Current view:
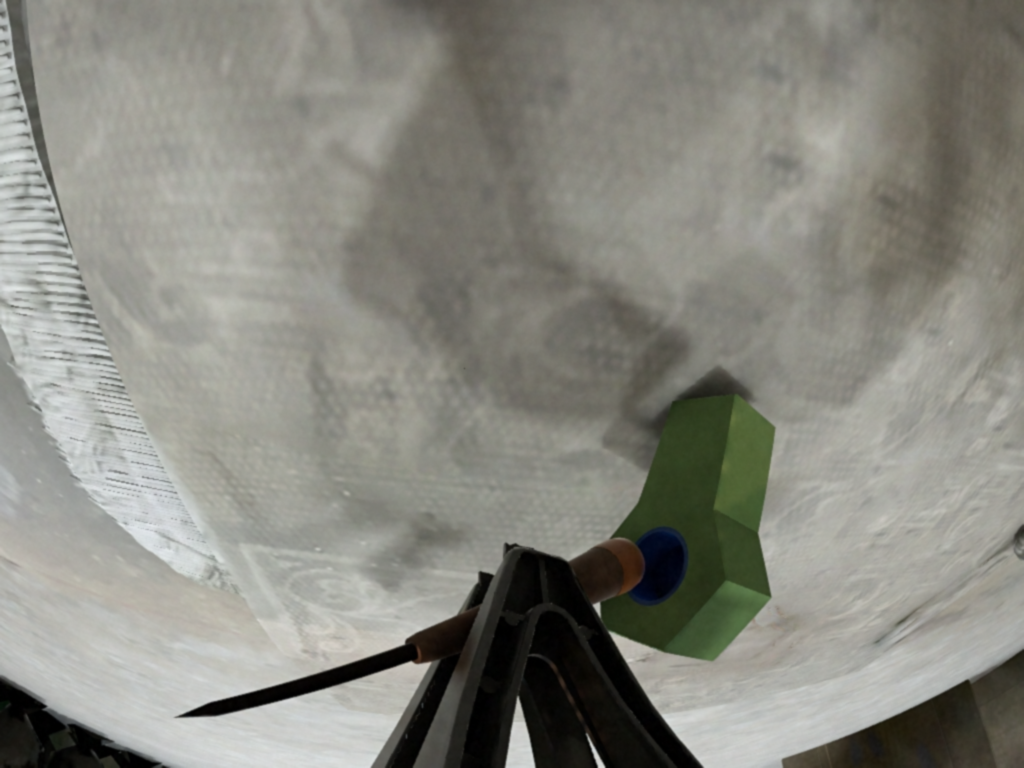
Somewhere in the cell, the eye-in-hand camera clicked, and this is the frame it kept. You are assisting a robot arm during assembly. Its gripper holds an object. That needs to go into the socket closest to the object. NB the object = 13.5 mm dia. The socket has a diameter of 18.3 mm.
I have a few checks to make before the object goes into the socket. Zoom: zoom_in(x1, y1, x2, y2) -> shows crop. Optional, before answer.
zoom_in(540, 460, 700, 620)
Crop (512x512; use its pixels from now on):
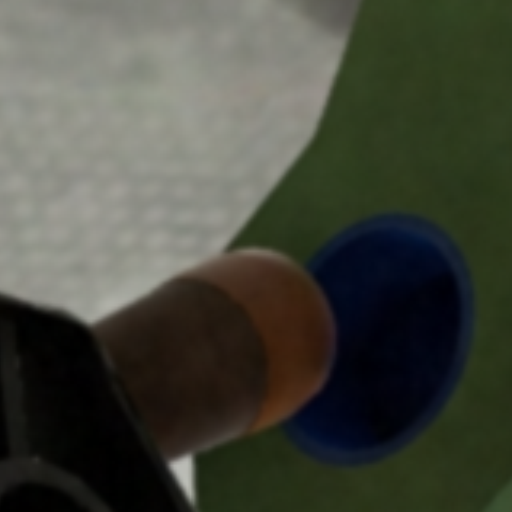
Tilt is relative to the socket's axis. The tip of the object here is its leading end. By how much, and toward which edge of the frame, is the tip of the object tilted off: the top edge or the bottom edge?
26° toward the top edge
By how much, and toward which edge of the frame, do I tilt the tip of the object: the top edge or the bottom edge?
26° toward the bottom edge
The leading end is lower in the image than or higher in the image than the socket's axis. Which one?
lower
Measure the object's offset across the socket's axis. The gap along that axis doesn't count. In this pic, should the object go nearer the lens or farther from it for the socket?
Nearer
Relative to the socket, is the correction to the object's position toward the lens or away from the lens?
Toward the lens
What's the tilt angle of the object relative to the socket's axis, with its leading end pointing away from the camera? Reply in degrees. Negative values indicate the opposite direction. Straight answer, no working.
19
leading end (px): x=277, y=323
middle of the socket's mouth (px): x=367, y=338
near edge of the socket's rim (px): x=450, y=368
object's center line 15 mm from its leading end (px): x=158, y=379
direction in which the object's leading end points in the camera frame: [0.71, -0.01, 0.70]
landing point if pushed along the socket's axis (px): x=342, y=347
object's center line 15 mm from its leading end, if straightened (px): x=137, y=268
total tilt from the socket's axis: 32°
